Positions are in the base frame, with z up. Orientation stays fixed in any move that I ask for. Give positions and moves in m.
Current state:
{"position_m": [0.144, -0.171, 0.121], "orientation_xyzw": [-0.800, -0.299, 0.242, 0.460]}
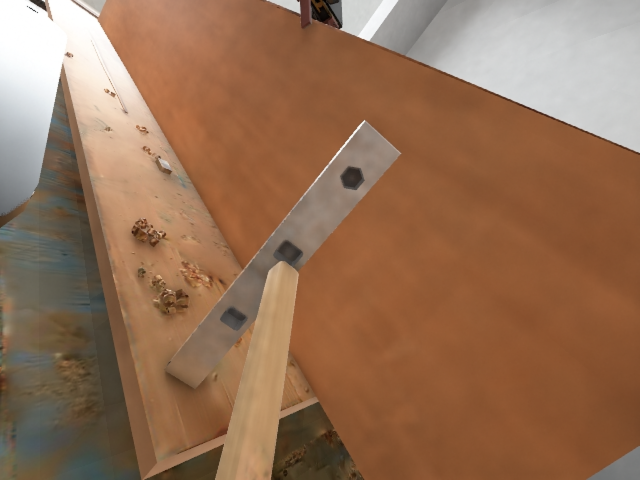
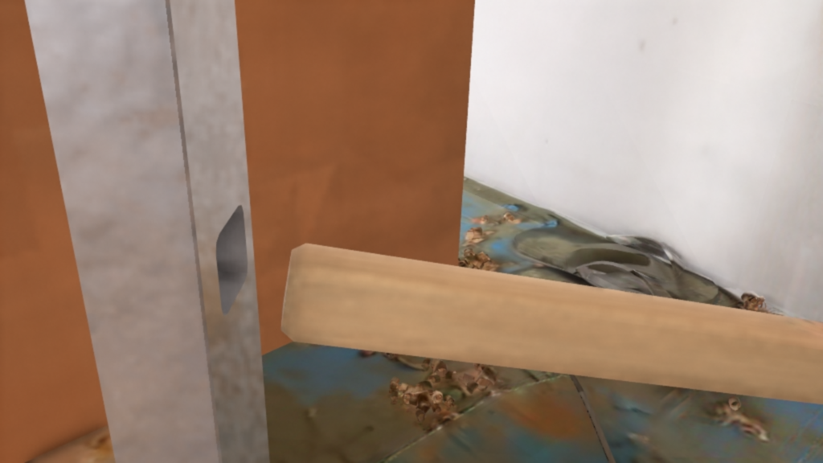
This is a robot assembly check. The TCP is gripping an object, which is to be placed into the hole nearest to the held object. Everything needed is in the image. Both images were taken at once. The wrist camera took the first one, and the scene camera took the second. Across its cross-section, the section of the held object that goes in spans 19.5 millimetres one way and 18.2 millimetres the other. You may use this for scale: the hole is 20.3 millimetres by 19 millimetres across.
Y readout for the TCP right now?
-0.171
